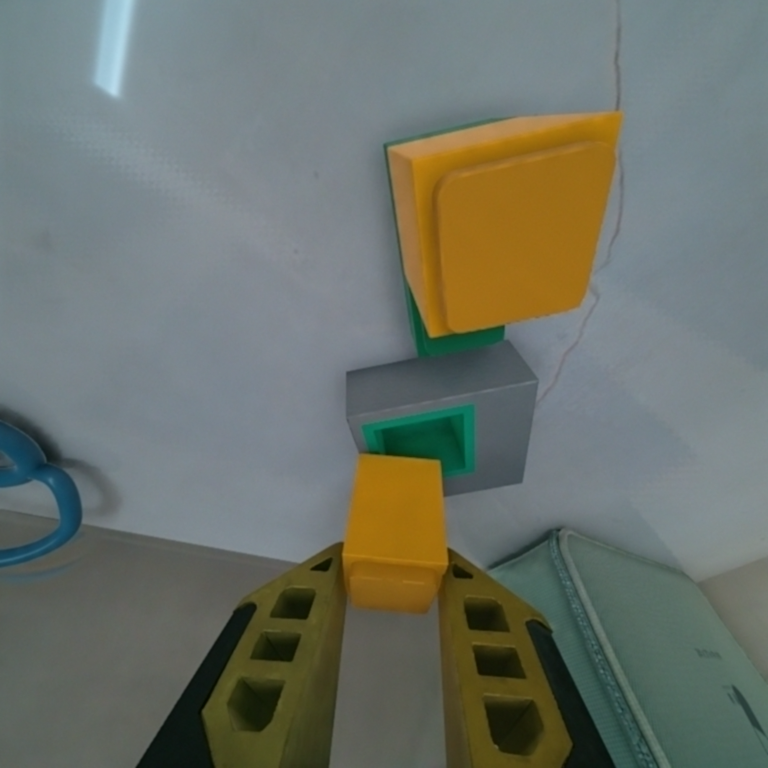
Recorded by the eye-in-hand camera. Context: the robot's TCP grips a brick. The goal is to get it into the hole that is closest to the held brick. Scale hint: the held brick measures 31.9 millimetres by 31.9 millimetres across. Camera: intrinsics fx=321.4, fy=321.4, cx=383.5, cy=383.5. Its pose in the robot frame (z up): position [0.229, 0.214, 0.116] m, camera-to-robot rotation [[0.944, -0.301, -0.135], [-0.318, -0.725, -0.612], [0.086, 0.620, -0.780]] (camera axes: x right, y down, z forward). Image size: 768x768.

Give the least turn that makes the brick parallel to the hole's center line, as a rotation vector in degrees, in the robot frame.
[3, 9, 0]

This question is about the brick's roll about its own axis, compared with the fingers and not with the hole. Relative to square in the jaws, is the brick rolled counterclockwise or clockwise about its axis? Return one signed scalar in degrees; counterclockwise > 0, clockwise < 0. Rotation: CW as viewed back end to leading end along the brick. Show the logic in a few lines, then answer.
Across its leading end, its midline runs from (359, 477) to (434, 484)
Square in the fingers, that would run from (359, 479) to (434, 482)
So it's rolled about 5° clockwise
Final answer: -5

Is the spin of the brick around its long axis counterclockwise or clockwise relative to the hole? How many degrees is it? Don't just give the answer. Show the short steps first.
Across its leading end, its midline runs from (359, 477) to (434, 484)
Matched to the hole, that would run from (360, 482) to (434, 479)
So it's rolled about 13° clockwise
Final answer: 13° clockwise

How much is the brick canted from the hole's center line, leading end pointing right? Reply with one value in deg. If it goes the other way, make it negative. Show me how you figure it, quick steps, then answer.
Leading end at (396, 480)
30 mm back along its center line: (393, 554)
If it were straight, that would be at (406, 554)
The difference has a component of 13.3 px left
At about 2.85 px/mm, that's 13.3 / 2.85 = 4.7 mm
Its back end leans asin(4.7 / 30) = 9° that way, so its leading end points right
Final answer: 9

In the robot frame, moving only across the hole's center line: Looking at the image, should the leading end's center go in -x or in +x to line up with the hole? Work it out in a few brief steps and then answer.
Move right ≈ 13.2 mm, along [0.99, -0.16, 0.00]
Move away from the camera ≈ -8.0 mm, along [-0.16, -0.99, 0.00]
x: 13.2 × 0.99 + -8.0 × -0.16 = 14.3 mm
Final answer: +x

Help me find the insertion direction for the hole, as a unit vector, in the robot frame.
[0.00, 0.00, -1.00]

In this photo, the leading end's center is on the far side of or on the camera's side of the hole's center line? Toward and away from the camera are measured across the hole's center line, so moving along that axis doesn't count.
far side

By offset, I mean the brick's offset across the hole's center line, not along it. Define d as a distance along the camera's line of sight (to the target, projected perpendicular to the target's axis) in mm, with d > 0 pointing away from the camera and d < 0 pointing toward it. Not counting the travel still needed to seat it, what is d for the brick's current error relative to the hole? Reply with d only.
8.0

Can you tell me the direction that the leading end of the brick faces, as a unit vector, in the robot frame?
[0.15, -0.05, -0.99]

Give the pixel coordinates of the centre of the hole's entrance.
(422, 450)

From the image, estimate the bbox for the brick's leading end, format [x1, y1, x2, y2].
[359, 453, 440, 504]

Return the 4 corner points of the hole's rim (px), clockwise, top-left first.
(373, 430), (463, 413), (465, 468), (388, 482)

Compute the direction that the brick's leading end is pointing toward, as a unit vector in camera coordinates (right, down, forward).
[0.07, -0.62, 0.78]

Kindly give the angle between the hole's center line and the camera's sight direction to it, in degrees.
52

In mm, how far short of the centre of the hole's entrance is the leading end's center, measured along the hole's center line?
6.8 mm

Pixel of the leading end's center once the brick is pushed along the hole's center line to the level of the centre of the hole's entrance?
(394, 467)
